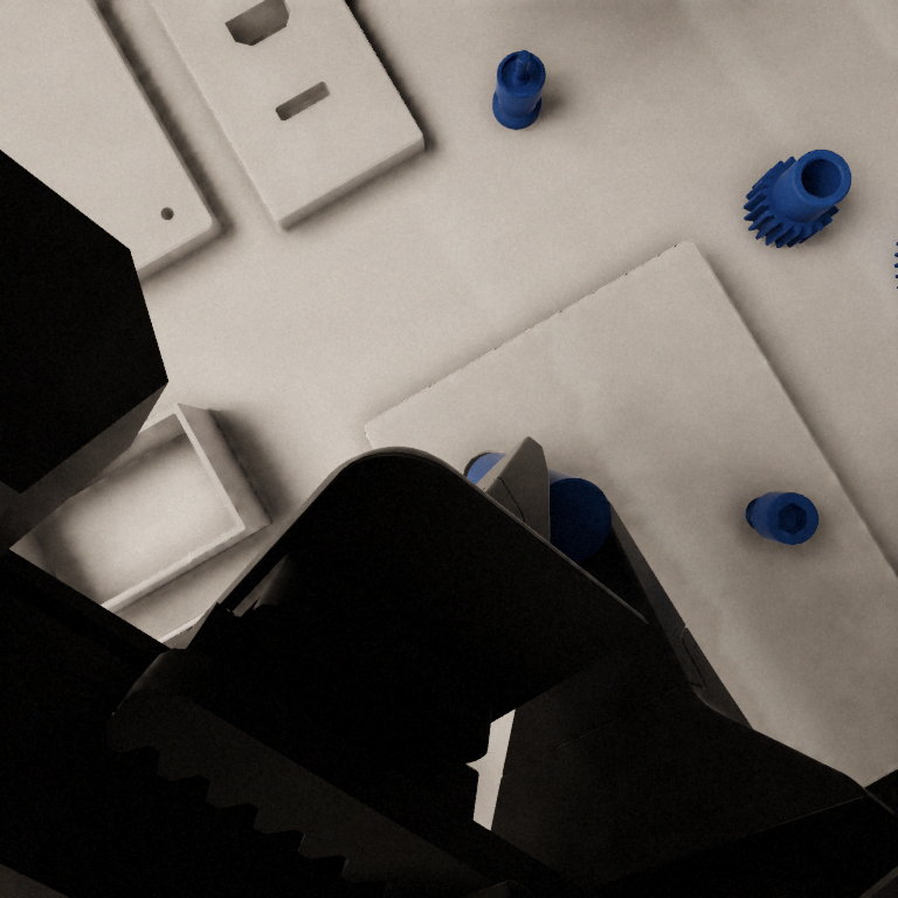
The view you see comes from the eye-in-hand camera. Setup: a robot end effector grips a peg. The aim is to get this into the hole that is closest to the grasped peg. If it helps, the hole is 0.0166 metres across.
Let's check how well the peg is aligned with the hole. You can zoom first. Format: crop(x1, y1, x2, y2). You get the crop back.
crop(440, 400, 620, 580)
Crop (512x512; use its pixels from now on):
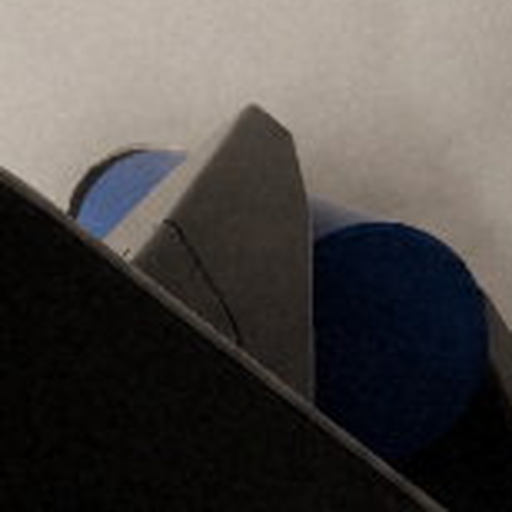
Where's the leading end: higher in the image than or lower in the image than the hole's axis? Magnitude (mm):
0 mm
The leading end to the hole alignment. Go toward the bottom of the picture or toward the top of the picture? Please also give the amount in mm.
0 mm
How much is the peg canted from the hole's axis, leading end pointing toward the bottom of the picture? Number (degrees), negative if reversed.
-7
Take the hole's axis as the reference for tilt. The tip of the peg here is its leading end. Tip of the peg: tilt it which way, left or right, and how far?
13° to the right
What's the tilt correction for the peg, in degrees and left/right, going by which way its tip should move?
13° right
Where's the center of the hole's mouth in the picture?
[153, 231]
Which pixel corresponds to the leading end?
[158, 236]
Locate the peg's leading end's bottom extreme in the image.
[155, 322]
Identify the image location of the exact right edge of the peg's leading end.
[241, 233]
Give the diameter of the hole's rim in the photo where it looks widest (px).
177 px
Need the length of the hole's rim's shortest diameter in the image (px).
174 px
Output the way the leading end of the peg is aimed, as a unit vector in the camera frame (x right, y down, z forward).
[-0.21, -0.09, 0.97]
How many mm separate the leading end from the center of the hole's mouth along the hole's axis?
Can't tell exactly when looking along the axis: about 3 to 21 mm. A side view would help.
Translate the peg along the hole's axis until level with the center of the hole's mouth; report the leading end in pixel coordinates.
[154, 234]
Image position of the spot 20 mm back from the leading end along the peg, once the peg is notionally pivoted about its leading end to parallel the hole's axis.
[171, 240]
